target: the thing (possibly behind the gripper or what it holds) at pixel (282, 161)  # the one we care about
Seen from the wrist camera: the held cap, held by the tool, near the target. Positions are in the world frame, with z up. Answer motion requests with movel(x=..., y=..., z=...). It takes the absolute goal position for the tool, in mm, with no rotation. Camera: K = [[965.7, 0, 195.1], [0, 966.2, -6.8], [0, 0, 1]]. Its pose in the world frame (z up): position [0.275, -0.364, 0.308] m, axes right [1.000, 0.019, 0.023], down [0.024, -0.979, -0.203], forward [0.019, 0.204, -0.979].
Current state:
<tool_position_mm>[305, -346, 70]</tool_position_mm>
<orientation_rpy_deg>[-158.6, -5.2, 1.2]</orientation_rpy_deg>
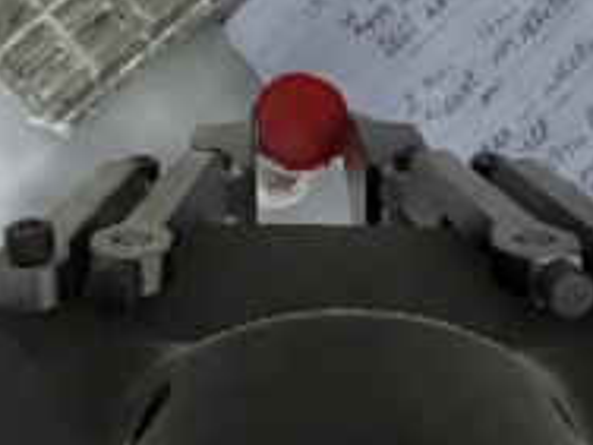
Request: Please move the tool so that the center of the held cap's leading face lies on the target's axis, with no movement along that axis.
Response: movel(x=303, y=-353, z=70)
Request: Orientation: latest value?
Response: [-158.6, -5.2, 1.2]
